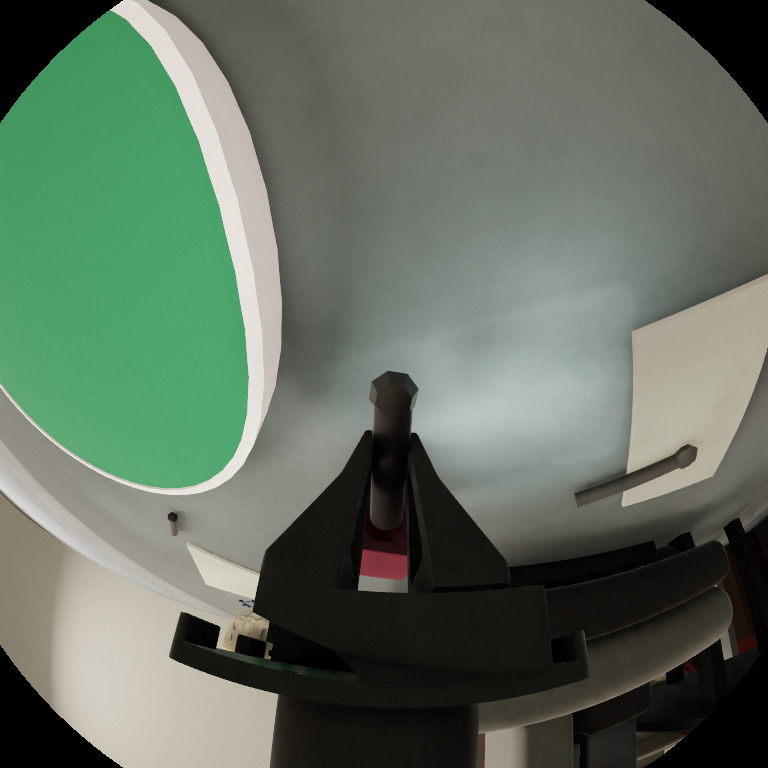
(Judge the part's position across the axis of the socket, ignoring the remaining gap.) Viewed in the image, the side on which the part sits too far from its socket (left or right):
Left
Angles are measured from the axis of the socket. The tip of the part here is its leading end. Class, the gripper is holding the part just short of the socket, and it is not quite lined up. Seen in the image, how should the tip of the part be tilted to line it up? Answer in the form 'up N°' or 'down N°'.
up 20°
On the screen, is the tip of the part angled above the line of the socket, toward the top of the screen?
No
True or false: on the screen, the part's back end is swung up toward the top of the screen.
True
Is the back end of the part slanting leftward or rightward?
It slants leftward.
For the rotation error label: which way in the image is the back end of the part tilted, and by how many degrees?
Left, 12°
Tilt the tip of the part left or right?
Left
